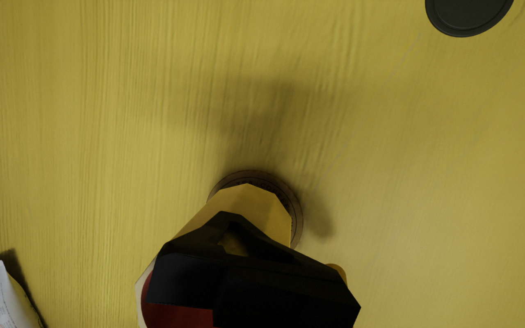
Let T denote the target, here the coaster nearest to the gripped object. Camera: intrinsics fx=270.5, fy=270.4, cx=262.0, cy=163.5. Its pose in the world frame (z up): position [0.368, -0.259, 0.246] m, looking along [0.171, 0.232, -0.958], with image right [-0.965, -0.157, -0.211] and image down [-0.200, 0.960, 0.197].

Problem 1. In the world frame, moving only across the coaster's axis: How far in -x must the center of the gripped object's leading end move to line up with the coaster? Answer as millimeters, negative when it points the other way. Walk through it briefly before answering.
Move right ≈ -0.3 mm, along [-0.99, -0.16, 0.00]
Move down in the image ≈ 2.3 mm, along [-0.16, 0.99, 0.00]
x: -0.3 × -0.99 + 2.3 × -0.16 = -0.1 mm
Answer: 0.1
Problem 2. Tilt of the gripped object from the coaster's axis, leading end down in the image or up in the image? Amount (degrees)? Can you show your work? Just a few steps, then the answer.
Leading end at (246, 226)
50 mm back along its center line: (232, 258)
If it were straight, that would be at (228, 255)
The difference has a component of 2.0 px down in the image
At about 1.28 px/mm, that's 2.0 / 1.28 = 1.6 mm
Its tail end leans asin(1.6 / 50) = 2° that way, so its leading end points up in the image
Answer: Up, 2 deg
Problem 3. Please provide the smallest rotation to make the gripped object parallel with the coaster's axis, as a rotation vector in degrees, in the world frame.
[1, 4, 0]
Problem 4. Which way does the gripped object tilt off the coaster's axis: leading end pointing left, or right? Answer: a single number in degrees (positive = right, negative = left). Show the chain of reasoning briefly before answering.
Leading end at (246, 226)
50 mm back along its center line: (232, 258)
If it were straight, that would be at (228, 255)
The difference has a component of 4.4 px right
At about 1.35 px/mm, that's 4.4 / 1.35 = 3.3 mm
Its tail end leans asin(3.3 / 50) = 4° that way, so its leading end points left
Answer: -4
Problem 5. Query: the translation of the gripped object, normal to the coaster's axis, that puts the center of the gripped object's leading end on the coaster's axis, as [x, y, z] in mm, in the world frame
[0.0, 2.4, 0.0]
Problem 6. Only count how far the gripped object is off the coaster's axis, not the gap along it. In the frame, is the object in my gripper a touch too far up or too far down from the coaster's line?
up
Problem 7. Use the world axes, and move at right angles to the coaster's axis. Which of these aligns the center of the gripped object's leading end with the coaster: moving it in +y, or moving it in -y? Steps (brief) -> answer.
Move right ≈ -0.3 mm, along [-0.99, -0.16, 0.00]
Move down in the image ≈ 2.3 mm, along [-0.16, 0.99, 0.00]
y: -0.3 × -0.16 + 2.3 × 0.99 = 2.3 mm
Answer: +y
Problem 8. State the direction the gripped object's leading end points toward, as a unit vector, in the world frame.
[0.07, -0.02, -1.00]
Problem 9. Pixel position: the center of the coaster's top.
(251, 220)
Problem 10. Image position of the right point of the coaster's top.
(303, 224)
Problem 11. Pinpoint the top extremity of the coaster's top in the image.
(251, 170)
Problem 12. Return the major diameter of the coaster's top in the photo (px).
102 px
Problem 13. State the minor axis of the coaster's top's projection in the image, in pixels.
91 px
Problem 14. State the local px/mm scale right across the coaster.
1.0
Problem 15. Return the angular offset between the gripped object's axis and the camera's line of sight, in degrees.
29 deg
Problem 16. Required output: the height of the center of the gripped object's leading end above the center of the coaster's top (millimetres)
19.2 mm
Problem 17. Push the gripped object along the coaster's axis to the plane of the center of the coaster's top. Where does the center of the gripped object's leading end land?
(252, 218)
